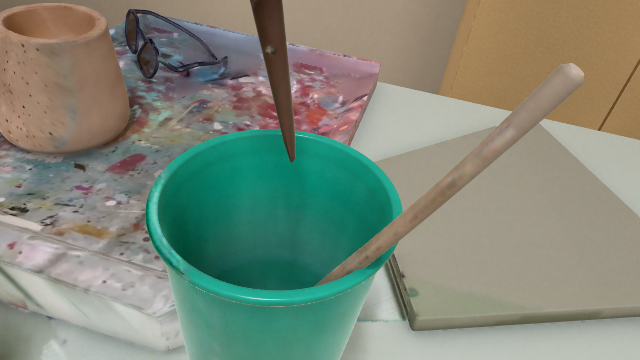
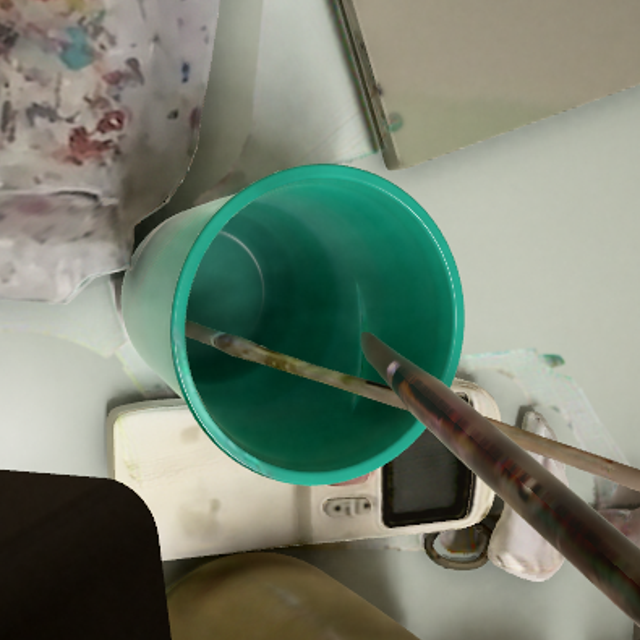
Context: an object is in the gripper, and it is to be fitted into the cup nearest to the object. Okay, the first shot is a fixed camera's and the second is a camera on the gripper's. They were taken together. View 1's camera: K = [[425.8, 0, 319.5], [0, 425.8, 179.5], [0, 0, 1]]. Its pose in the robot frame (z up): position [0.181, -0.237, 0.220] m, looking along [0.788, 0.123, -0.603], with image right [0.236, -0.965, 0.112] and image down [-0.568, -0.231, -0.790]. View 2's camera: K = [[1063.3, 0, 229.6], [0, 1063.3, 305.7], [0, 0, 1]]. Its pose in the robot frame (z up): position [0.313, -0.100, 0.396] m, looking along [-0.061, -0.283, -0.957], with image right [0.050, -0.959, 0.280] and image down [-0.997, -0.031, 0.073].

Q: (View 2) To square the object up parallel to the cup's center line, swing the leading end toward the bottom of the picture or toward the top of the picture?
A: Down
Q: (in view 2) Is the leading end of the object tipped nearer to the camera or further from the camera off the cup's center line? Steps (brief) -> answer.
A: Leading end at (363, 341)
50 mm back along its center line: (413, 386)
If it were straight, that would be at (457, 365)
The difference has a component of 35.1 px nearer to the camera
At about 4.24 px/mm, that's 35.1 / 4.24 = 8.3 mm
Its tail end leans asin(8.3 / 50) = 10° that way, so its leading end points further from the camera
Final answer: Further
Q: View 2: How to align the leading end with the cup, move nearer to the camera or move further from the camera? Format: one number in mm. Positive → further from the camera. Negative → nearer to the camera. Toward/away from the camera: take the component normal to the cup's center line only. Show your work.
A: View 2: leading end at (363, 341), cup at (323, 326)
View 1: leading end at (292, 157), cup at (279, 194)
Let g be the gap along the axis, d the offset away from view 2's camera, and s the offset downward in view 2
s ≈ 1.2 mm
In view 2 it looks 10.9 mm out along the axis: 0.37 g + 0.93 d - 0.01 s = 10.9
In view 1 it looks 11.7 mm out along the axis: 0.77 g - 0.29 d - 0.56 s = 11.7
Solving: g = 17.8 mm, d = 4.6 mm
Final answer: -4.6
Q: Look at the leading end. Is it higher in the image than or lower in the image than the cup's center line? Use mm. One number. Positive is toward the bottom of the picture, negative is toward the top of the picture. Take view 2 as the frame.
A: +1.2
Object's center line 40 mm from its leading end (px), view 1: (271, 31)
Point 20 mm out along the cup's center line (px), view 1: (282, 145)
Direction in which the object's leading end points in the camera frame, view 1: [0.09, 0.76, 0.64]
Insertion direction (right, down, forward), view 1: [-0.11, 0.79, 0.60]
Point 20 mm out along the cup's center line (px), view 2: (352, 333)
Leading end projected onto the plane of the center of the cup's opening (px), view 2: (337, 334)
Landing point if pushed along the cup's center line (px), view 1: (288, 200)
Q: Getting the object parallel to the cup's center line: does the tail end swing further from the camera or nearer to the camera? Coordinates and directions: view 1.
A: Further
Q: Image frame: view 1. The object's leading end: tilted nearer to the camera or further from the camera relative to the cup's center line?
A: Further
